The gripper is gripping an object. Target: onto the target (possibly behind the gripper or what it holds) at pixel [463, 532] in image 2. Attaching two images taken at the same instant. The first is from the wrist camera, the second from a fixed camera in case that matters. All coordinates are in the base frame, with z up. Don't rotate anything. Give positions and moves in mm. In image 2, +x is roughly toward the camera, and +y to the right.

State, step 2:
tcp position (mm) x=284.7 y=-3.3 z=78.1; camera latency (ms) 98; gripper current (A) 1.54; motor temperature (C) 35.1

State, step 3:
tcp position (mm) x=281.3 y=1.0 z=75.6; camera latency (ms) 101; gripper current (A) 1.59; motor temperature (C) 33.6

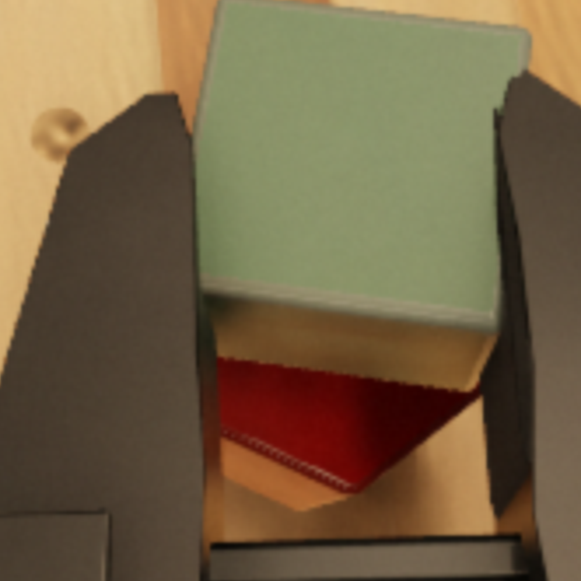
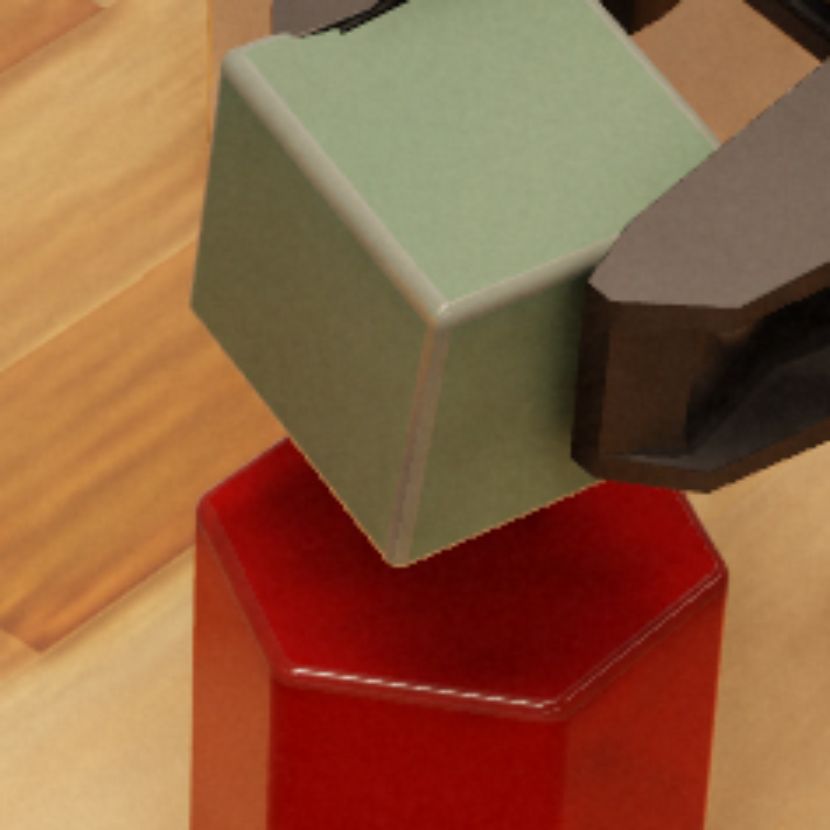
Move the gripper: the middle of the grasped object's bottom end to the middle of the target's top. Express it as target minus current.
x=-3.1 y=1.7 z=-18.2
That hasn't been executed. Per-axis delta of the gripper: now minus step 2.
x=-3.4 y=4.3 z=-2.5
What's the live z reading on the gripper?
75.6
